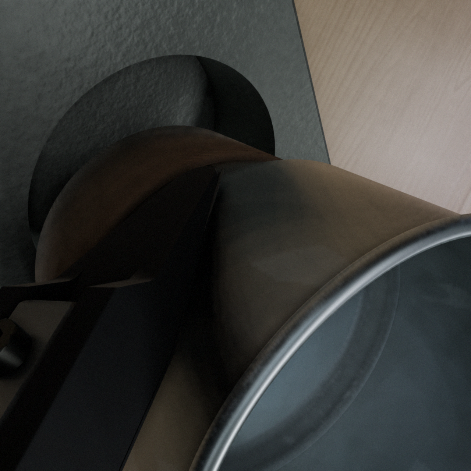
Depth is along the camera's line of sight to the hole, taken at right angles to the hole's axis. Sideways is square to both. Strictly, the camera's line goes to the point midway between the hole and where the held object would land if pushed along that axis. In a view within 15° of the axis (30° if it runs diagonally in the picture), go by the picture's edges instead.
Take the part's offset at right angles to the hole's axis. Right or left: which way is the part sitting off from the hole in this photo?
left

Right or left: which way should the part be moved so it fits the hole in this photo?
right

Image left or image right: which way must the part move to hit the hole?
Image right

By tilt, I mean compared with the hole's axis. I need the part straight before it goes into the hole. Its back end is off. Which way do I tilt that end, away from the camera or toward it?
Away from the camera.

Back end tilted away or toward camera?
toward

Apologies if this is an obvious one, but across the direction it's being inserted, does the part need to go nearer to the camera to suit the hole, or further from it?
nearer
